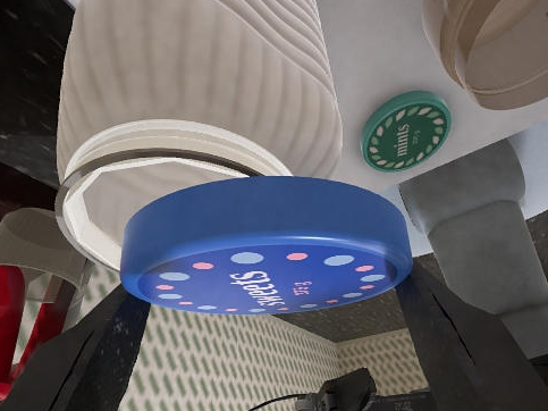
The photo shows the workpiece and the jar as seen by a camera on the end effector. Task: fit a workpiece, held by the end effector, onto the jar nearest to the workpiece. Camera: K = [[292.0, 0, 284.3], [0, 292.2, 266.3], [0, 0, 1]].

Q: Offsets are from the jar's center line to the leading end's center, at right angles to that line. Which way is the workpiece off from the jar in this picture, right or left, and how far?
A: Right, 26 mm
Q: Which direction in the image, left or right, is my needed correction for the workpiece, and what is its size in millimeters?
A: Left, 26 mm
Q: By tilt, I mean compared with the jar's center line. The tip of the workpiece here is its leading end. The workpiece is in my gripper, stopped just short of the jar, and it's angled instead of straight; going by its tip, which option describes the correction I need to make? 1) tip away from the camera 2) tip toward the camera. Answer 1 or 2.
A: 1
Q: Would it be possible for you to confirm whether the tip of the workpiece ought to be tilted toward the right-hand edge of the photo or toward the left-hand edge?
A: It ought to be tilted toward the right-hand edge.
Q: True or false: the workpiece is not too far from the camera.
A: True
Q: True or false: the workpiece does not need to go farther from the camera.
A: False
